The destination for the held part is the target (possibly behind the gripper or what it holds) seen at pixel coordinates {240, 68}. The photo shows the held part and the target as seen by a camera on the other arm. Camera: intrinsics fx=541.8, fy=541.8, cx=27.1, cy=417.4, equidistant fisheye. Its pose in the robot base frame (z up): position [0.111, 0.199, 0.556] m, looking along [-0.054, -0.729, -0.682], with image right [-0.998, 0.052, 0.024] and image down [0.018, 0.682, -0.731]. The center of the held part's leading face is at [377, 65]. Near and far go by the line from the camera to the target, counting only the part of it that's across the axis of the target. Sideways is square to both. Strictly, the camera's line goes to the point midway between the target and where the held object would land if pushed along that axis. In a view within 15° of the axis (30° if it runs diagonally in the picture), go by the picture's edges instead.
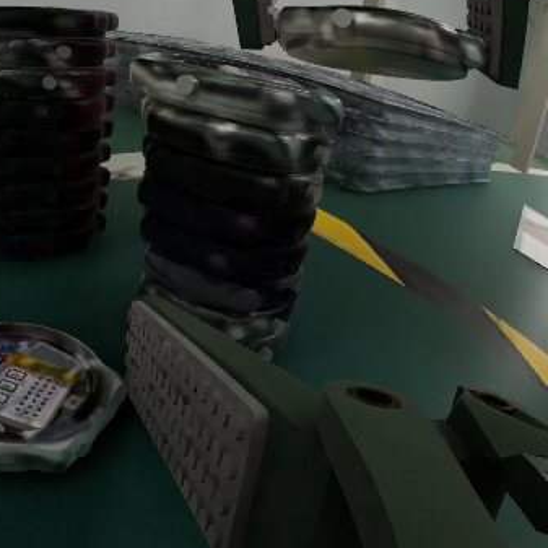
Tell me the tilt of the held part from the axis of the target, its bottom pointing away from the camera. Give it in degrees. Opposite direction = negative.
-9

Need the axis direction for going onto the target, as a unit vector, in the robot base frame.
[0.00, 0.00, -1.00]

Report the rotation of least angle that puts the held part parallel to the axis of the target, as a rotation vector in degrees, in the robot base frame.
[-13, -5, 0]

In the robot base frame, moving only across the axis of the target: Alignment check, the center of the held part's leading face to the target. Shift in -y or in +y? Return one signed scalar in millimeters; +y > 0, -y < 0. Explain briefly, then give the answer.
Move right ≈ -30.5 mm, along [-0.86, 0.51, 0.00]
Move away from the camera ≈ -6.3 mm, along [-0.51, -0.86, 0.00]
y: -30.5 × 0.51 + -6.3 × -0.86 = -10.1 mm
=> -10.1

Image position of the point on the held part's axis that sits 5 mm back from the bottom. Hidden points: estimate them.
[376, 44]

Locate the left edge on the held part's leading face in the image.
[286, 55]

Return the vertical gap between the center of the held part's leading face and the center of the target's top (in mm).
9.4 mm

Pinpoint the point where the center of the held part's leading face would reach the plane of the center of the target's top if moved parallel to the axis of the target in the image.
[369, 102]
